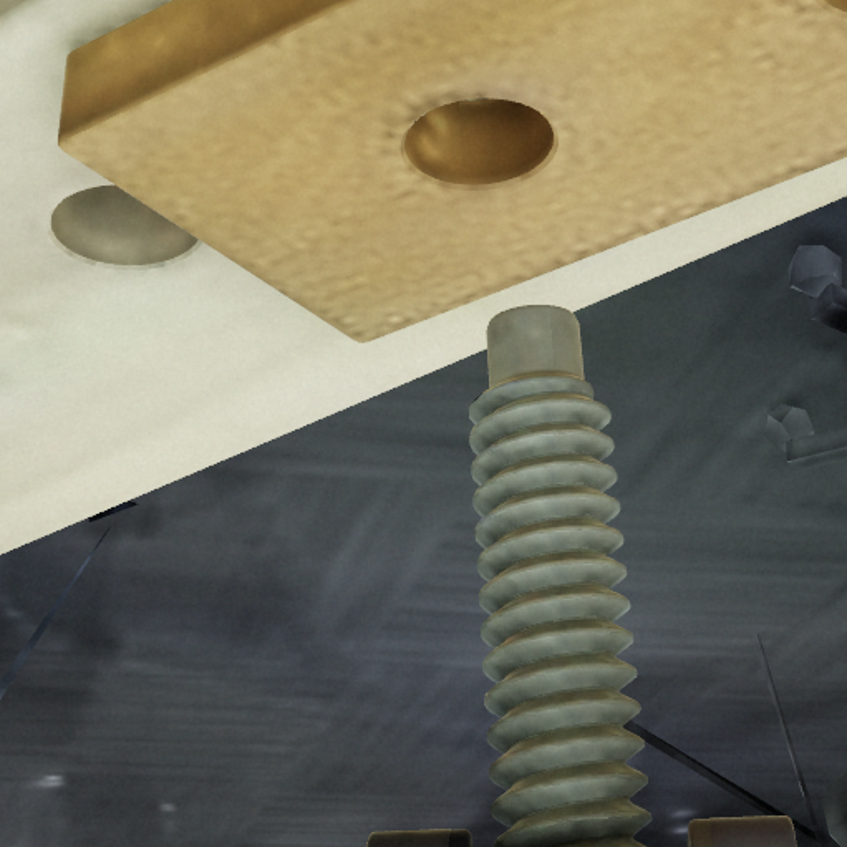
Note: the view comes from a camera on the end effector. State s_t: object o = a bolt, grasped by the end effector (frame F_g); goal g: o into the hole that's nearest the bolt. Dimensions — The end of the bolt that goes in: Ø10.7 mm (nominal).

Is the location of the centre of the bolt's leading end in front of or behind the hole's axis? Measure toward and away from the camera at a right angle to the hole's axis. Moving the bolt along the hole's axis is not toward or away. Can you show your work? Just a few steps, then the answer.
Leading end at [532, 320], hole at [479, 146]
Gap along the axis ≈ 13.2 mm
Pushed straight in, it lands at [520, 183]
Its miss has a component of 40.8 px away from the viewer
Scale that way ≈ 6.91 px/mm
Offset = 40.8 / 6.91 = 5.9 mm
Answer: Behind
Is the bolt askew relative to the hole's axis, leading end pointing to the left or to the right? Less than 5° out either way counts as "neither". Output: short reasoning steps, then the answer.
Leading end at [532, 320]
30 mm back along its center line: [563, 711]
If it were straight, that would be at [564, 698]
The difference has a component of 2.6 px to the left
At about 14.29 px/mm, that's 2.6 / 14.29 = 0.2 mm
Its tail end leans asin(0.2 / 30) = 0° that way
Answer: neither
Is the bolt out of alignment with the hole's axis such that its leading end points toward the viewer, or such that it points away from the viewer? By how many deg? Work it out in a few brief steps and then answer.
If it were straight, the bolt would be seen about 60° from end-on
It's seen about 66° from end-on
Its tail end leans 66 - 60 = 6° away from the viewer, so its leading end points toward the viewer
Answer: Toward, 6°
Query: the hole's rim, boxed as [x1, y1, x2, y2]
[405, 101, 554, 187]
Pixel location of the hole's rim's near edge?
[475, 100]
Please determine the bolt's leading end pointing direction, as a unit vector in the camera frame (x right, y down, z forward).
[-0.07, -0.85, 0.53]
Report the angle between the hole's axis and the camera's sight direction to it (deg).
55°
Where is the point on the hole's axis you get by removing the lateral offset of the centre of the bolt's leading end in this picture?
[489, 285]
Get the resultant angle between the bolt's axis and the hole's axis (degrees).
6°
